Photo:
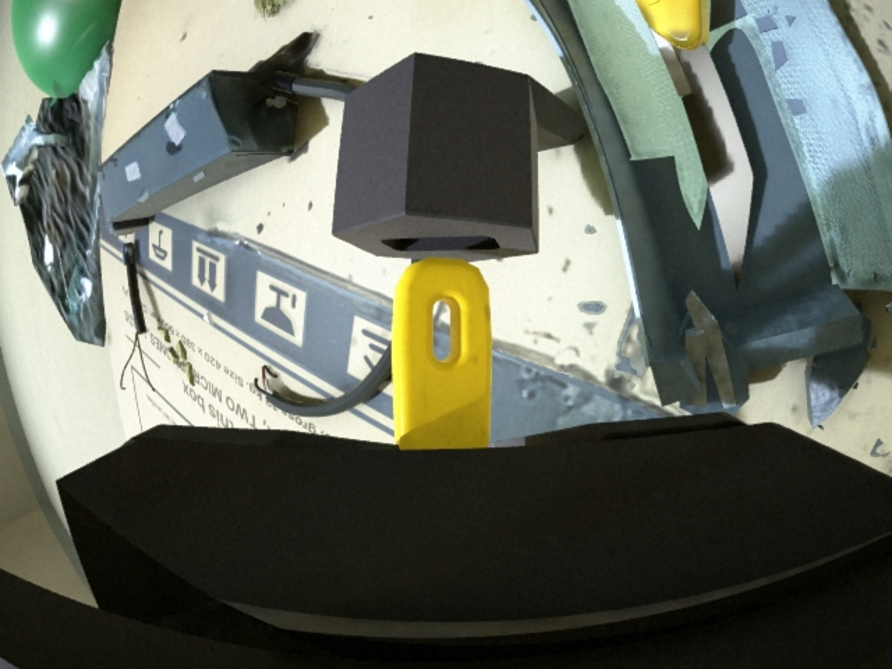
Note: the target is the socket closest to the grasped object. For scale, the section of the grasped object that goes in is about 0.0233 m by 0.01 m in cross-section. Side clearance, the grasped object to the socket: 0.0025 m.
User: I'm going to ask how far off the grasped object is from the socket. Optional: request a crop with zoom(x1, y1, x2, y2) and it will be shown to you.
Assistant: zoom(330, 130, 610, 410)
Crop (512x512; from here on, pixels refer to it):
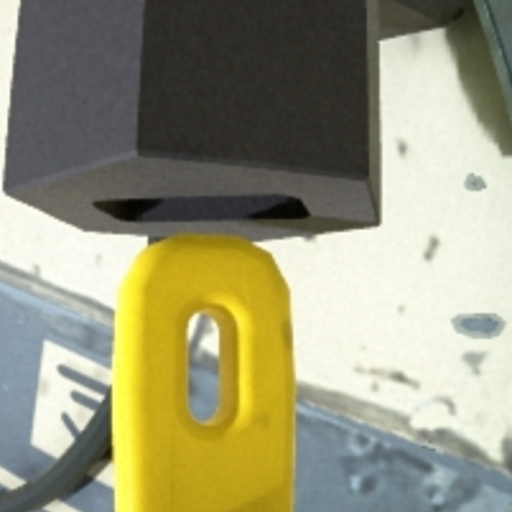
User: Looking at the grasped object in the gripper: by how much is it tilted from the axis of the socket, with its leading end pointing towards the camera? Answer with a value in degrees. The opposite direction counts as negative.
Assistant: 0.4
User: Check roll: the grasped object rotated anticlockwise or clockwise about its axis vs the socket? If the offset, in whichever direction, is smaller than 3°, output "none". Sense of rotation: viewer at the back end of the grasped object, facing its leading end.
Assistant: Clockwise
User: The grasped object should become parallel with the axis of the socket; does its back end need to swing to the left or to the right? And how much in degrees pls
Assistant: Left, 1.9°
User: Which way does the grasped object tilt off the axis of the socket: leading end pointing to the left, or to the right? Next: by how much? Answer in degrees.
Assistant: Left, 1.9°
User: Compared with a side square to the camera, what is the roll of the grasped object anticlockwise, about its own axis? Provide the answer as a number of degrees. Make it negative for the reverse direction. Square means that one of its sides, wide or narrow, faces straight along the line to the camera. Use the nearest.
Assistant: -16.5
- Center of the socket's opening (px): [202, 209]
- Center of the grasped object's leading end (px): [203, 237]
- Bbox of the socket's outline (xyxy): [83, 194, 314, 223]
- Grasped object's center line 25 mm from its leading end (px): [204, 423]
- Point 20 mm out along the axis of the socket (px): [197, 356]
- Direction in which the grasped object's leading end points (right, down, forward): [0.00, -1.00, 0.01]
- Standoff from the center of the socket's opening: 4 mm
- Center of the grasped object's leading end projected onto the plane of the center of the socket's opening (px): [204, 210]
